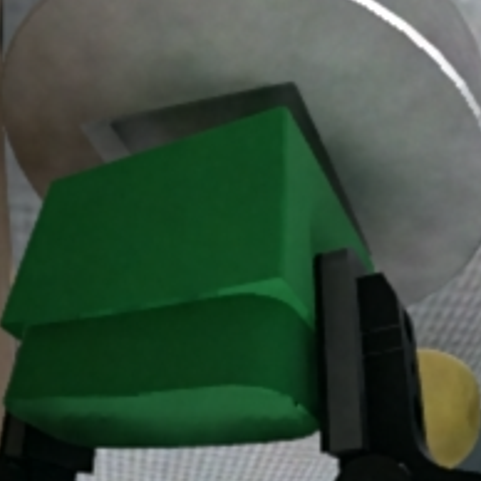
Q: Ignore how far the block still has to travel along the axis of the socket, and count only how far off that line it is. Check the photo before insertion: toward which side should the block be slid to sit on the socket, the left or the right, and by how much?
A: The left, 1 mm

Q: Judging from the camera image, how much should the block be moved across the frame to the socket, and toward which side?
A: 1 mm toward the left

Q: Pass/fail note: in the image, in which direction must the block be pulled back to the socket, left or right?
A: Left

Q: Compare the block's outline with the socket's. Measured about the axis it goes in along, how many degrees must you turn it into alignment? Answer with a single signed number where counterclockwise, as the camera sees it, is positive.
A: -2 degrees

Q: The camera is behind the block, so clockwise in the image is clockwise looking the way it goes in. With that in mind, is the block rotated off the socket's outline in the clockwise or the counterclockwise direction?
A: It's rotated off in the counterclockwise direction.

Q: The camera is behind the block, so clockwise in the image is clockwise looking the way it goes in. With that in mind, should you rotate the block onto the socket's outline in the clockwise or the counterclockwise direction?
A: Rotate it in the clockwise direction.

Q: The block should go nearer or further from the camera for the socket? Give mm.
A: Further, 3 mm.

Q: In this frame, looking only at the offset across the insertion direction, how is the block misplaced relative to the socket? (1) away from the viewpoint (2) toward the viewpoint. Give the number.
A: 2

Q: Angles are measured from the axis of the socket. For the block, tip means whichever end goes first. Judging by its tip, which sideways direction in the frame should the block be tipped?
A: Right

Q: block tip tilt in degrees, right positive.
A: -10

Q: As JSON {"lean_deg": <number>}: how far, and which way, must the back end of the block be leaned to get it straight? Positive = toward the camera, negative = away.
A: {"lean_deg": -4}

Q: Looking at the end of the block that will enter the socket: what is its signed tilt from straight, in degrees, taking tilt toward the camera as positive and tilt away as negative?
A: -4°

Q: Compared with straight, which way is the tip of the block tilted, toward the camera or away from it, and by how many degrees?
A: Away from the camera, 4°
